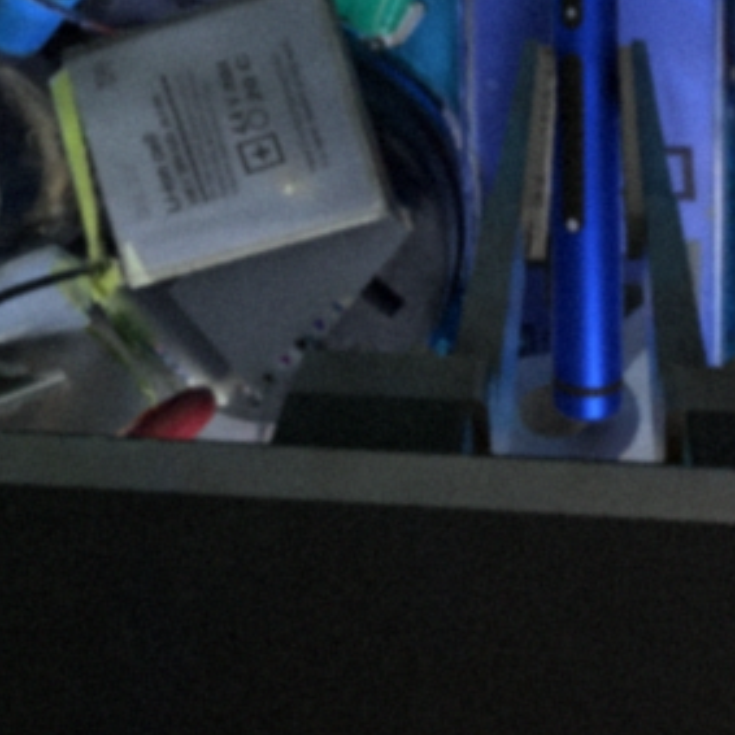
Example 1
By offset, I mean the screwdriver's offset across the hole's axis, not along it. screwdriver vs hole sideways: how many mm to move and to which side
7.6 mm, left

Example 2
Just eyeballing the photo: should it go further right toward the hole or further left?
It should go further left.

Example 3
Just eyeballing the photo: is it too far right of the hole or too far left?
It's too far right.

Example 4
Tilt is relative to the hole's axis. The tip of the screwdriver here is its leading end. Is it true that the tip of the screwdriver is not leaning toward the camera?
No

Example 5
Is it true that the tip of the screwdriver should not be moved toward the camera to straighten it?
Yes

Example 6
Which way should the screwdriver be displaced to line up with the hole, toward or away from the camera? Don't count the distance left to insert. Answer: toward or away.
away

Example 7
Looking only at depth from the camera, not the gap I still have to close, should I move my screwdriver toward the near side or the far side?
Toward the far side.

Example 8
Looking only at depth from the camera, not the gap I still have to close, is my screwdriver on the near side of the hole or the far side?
It's on the near side.
